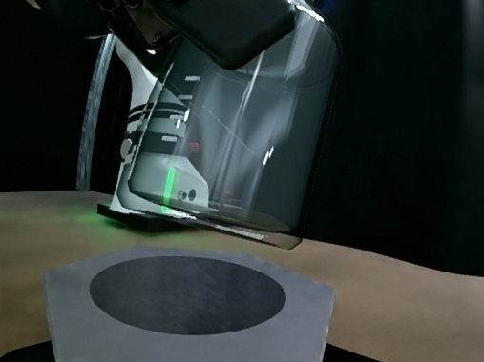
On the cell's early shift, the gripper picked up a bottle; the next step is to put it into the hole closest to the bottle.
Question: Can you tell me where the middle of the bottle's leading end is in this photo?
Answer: [206, 229]

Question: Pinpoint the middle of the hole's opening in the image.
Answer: [187, 284]

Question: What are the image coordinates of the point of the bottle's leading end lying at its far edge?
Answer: [202, 227]

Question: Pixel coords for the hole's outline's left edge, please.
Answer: [94, 276]

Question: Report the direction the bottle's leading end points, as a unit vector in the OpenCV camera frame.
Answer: [-0.23, 0.97, -0.08]

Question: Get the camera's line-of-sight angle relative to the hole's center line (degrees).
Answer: 69

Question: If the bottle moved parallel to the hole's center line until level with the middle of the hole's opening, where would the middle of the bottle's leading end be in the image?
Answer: [202, 282]

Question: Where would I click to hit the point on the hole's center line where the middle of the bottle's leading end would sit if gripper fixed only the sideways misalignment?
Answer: [190, 229]

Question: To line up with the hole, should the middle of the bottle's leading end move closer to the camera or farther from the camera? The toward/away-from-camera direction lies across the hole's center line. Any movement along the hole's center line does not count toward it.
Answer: Closer

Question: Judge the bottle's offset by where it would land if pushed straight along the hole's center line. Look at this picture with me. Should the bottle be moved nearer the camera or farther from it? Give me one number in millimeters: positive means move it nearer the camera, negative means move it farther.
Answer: +2 mm

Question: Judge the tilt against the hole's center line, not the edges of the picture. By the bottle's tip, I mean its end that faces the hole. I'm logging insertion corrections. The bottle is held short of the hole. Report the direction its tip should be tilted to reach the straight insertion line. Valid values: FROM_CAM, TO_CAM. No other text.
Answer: FROM_CAM

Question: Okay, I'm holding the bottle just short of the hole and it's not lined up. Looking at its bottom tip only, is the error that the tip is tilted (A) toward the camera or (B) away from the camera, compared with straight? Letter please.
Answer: A

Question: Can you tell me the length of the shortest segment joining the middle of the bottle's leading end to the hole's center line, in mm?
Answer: 5
